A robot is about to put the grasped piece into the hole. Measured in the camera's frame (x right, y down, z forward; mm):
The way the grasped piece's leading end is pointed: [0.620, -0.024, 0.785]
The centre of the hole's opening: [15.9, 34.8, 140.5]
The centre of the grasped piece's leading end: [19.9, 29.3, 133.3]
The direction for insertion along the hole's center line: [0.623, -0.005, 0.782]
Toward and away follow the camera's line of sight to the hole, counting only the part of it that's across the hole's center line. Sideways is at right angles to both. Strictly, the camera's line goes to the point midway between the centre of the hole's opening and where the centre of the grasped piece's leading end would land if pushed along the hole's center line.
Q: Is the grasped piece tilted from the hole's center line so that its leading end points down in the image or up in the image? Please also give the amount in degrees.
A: up, 1°

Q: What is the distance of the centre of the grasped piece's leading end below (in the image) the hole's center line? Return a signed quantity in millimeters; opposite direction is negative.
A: -1.8

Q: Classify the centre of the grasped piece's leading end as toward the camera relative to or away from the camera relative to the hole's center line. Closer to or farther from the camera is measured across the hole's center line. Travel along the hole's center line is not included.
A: toward
